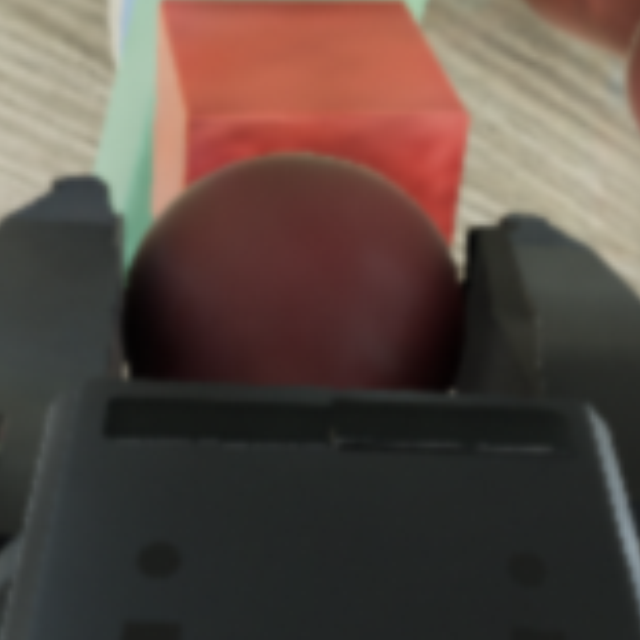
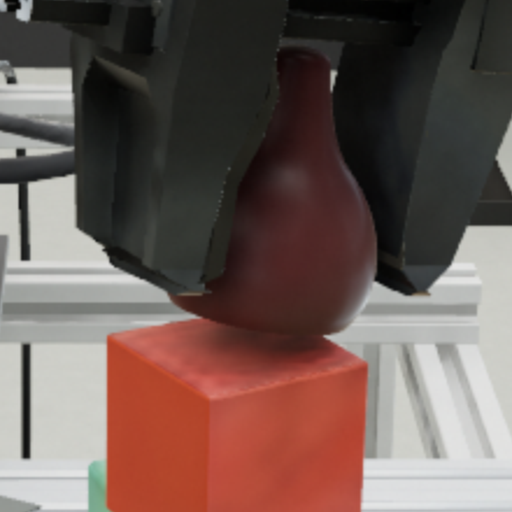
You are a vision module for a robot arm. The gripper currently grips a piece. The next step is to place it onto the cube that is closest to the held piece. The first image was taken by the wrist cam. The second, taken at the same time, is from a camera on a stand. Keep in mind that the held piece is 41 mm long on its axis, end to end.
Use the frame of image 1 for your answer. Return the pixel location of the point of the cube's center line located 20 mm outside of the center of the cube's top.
[362, 355]
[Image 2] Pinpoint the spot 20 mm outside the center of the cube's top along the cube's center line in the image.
[240, 221]
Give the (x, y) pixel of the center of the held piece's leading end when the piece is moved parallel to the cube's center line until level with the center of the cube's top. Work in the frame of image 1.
[288, 242]
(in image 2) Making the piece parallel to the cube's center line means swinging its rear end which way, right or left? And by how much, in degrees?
Left, 8°
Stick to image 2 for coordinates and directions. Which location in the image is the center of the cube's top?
[237, 346]
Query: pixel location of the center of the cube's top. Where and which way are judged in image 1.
[323, 240]
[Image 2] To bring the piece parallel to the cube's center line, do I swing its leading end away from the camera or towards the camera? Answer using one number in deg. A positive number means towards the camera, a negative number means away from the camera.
-7
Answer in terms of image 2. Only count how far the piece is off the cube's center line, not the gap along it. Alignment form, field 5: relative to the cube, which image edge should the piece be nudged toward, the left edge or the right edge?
Left edge
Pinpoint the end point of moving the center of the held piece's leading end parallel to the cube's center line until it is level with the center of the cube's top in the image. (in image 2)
[257, 342]
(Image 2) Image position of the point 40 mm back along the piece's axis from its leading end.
[302, 50]
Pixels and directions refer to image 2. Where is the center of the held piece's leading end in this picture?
[258, 310]
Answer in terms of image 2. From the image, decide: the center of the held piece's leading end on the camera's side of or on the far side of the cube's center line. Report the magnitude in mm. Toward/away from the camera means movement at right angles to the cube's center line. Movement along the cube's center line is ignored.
Far side, 2 mm
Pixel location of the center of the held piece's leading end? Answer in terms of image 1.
[297, 270]
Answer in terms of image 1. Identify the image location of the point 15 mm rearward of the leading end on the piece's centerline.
[294, 362]
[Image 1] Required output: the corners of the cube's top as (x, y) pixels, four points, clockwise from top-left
[186, 112], [481, 116], [438, 349], [173, 358]
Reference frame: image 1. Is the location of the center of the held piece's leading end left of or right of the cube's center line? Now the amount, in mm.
Left, 4 mm
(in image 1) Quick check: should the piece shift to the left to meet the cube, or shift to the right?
It should shift to the right.
